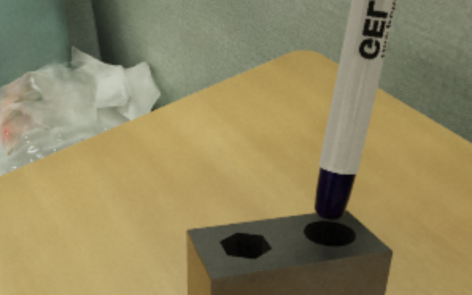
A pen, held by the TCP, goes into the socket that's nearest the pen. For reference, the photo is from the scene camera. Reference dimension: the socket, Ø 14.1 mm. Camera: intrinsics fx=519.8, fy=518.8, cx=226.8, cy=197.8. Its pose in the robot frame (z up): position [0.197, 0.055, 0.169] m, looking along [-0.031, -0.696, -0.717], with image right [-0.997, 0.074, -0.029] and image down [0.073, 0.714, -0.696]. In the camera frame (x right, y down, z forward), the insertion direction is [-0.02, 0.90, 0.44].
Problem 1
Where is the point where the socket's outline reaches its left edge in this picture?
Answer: (303, 229)
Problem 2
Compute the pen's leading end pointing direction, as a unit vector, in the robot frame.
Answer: [0.19, 0.42, -0.89]
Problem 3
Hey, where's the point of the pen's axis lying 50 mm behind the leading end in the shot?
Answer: (368, 30)
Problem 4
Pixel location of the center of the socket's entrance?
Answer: (329, 233)
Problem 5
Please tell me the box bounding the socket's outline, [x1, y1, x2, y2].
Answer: [303, 220, 356, 246]
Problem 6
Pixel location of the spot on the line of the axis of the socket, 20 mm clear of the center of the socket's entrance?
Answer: (337, 165)
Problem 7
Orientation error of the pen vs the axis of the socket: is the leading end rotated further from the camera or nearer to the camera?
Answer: nearer
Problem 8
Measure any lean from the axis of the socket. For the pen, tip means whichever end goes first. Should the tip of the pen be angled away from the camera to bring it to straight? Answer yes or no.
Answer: yes
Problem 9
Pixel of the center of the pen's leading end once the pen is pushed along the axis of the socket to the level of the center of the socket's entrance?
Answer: (326, 225)
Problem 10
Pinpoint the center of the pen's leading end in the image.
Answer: (327, 217)
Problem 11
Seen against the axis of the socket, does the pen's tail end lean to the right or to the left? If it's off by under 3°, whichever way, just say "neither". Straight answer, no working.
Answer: right
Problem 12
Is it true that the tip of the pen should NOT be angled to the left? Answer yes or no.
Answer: yes
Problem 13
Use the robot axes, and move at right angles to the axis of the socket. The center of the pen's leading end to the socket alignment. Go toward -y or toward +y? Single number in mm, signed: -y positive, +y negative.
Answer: -4.1
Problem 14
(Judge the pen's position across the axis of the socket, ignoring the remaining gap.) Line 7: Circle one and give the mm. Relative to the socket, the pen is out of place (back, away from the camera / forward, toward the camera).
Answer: Back, away from the camera, 4.2 mm
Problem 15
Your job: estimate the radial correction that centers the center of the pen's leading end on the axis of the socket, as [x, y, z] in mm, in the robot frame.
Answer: [0.3, 4.1, 1.5]
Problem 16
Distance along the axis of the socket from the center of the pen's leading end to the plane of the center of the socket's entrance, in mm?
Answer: 2.4 mm
